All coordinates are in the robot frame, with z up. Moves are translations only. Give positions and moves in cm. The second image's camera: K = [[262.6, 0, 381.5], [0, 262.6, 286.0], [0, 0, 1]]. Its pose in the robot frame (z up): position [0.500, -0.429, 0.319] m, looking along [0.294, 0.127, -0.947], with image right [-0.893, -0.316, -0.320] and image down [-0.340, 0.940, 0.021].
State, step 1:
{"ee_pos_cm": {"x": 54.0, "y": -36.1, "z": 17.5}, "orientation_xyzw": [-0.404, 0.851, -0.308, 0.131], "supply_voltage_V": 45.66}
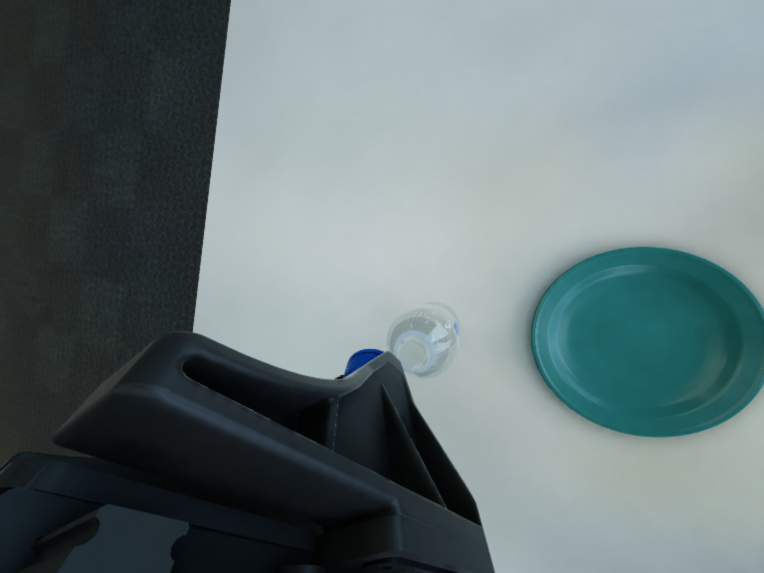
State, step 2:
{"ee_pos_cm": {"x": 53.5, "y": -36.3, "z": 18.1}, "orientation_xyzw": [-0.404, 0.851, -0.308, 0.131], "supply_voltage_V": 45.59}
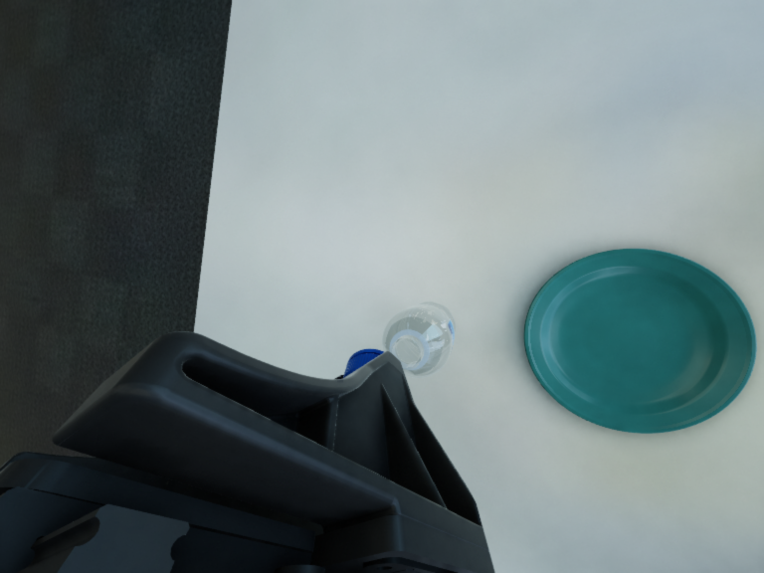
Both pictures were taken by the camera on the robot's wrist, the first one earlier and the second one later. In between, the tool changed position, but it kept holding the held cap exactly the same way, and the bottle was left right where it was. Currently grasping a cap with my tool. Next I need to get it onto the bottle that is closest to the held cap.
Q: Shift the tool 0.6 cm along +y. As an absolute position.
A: {"x": 53.5, "y": -35.7, "z": 18.1}
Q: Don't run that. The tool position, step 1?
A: {"x": 54.0, "y": -36.1, "z": 17.5}
